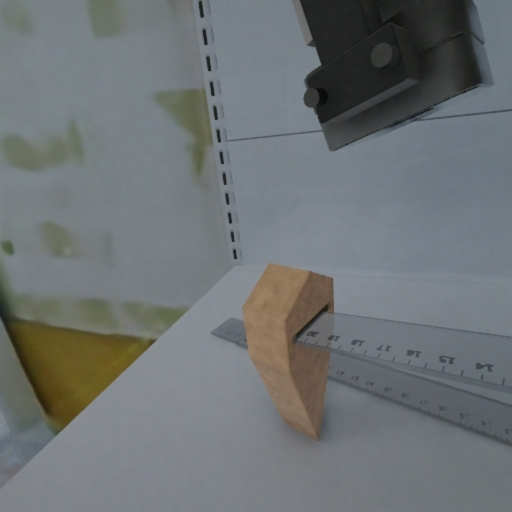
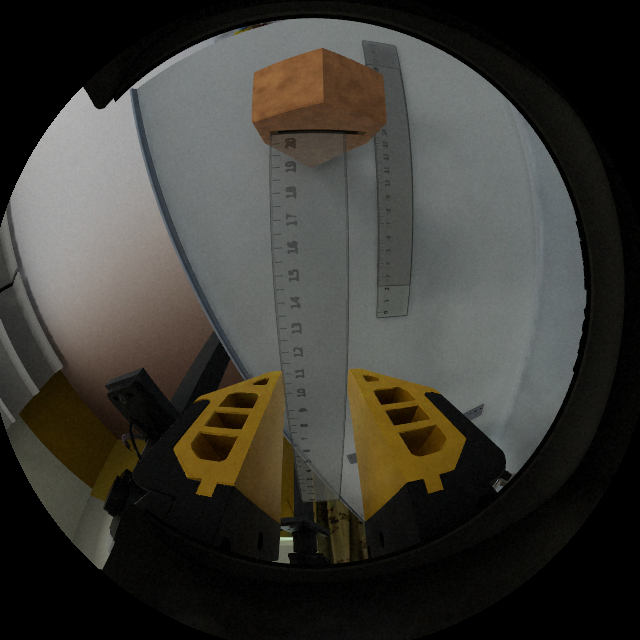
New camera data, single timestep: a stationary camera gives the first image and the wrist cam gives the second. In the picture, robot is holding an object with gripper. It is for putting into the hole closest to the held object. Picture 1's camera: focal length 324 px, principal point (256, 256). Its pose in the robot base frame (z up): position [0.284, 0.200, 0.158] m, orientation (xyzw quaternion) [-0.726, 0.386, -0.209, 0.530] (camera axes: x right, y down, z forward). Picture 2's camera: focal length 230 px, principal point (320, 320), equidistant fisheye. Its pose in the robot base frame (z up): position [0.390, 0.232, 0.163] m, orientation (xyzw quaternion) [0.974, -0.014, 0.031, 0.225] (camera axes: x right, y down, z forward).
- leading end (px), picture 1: (309, 326)
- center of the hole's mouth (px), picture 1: (313, 321)
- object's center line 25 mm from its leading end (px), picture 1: (363, 336)
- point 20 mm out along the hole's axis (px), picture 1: (355, 333)
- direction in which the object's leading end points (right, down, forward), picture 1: [-0.76, -0.01, 0.65]
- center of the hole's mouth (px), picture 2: (318, 131)
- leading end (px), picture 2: (307, 132)
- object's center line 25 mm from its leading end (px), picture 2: (308, 192)
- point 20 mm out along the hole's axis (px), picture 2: (318, 179)
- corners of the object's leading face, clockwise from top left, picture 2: (269, 133), (345, 132), (344, 134), (270, 135)
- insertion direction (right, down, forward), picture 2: [-0.01, -0.90, -0.44]
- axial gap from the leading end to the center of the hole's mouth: 0.3 mm
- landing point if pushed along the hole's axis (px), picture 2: (307, 131)
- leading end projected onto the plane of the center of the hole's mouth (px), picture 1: (308, 326)
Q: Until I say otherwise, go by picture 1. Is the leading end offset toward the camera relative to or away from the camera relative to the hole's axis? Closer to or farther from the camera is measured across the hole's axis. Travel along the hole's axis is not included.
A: toward
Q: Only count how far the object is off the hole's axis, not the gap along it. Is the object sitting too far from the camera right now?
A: No
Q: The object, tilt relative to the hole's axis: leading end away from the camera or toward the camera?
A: away
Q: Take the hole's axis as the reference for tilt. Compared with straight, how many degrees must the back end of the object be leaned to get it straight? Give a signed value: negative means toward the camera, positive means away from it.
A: +5°
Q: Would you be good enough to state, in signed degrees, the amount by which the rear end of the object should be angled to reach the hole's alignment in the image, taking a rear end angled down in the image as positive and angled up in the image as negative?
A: +6°
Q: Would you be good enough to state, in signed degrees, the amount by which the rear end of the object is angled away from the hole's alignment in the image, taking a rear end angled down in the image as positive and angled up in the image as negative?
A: -6°
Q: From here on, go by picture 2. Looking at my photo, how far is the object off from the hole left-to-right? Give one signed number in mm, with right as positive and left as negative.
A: -3.9 mm
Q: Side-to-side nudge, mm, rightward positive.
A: 3.9 mm
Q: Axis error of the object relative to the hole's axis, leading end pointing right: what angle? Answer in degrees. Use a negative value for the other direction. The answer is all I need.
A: 0
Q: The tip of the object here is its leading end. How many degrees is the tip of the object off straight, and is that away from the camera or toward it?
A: 8°, away from the camera
